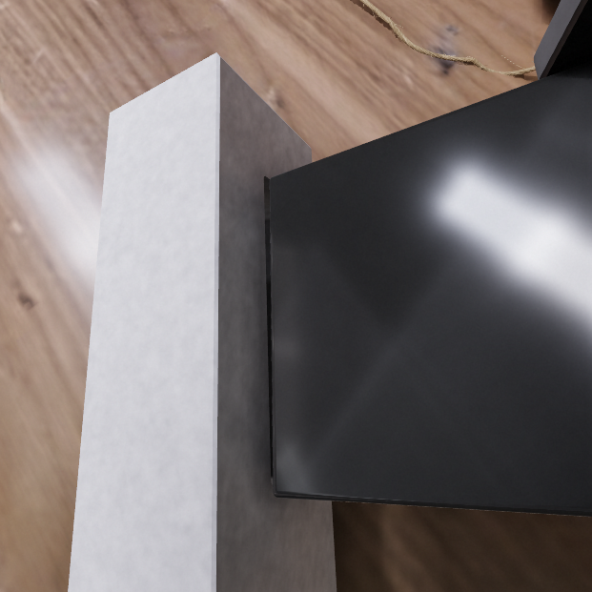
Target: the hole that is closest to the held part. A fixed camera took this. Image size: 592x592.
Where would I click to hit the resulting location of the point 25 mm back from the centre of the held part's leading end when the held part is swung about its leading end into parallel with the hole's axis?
(402, 312)
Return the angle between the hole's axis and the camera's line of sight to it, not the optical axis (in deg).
62
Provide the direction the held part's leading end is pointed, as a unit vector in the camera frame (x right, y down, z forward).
[-0.80, 0.18, 0.56]
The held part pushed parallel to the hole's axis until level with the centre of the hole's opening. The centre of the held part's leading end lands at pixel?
(273, 332)
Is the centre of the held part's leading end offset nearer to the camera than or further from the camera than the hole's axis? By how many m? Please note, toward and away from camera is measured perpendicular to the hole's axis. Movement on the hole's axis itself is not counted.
0.0091 m nearer
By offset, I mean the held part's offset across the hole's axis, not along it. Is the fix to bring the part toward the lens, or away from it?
Away from the lens, 9.1 mm.
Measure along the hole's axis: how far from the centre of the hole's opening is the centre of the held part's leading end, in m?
0.0038 m
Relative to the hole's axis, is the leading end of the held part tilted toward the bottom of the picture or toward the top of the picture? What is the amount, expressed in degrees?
0°
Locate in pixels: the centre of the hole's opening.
(291, 324)
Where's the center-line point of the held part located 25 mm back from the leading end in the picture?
(402, 312)
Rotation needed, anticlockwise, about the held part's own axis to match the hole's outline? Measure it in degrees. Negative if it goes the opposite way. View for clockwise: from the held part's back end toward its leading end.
2
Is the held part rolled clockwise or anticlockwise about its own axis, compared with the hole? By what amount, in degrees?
2° clockwise
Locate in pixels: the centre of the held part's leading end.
(288, 330)
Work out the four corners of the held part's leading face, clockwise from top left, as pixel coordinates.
(264, 178), (303, 211), (314, 493), (267, 496)
